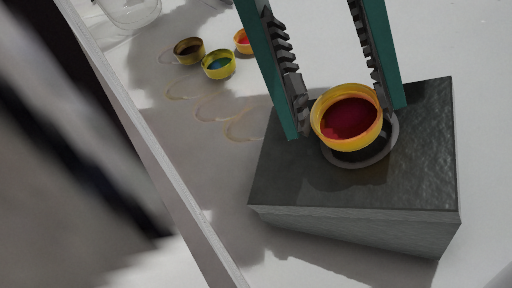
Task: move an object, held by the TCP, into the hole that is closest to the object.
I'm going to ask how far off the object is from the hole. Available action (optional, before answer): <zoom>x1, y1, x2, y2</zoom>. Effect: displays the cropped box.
<zoom>320, 90, 430, 200</zoom>
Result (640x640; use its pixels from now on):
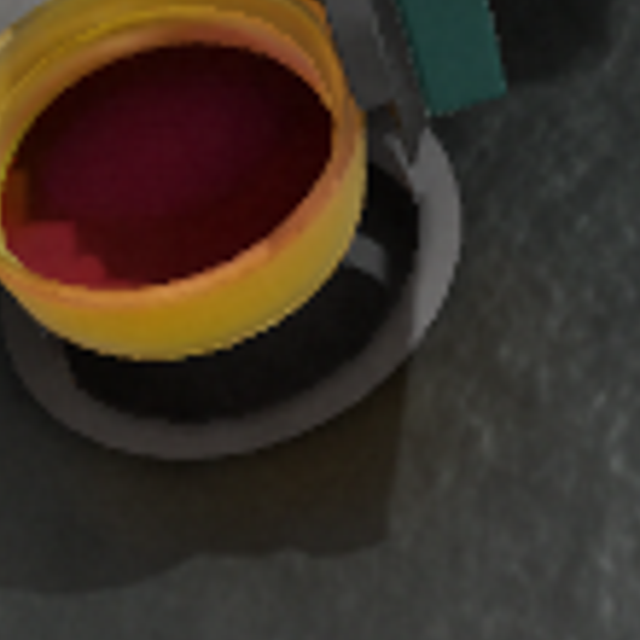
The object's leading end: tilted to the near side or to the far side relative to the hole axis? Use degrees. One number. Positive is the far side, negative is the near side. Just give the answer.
5.4
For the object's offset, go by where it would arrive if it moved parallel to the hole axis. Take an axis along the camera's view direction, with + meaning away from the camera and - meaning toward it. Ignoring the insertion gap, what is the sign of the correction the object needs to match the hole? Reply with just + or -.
+
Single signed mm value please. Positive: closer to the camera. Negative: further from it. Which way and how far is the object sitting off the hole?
2.1
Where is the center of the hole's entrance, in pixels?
[215, 252]
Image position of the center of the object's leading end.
[174, 204]
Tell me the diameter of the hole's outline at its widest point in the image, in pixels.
399
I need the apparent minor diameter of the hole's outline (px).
307
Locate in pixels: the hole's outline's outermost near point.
[301, 393]
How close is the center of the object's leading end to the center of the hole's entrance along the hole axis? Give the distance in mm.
9.8 mm
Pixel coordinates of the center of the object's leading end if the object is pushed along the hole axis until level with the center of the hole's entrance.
[218, 277]
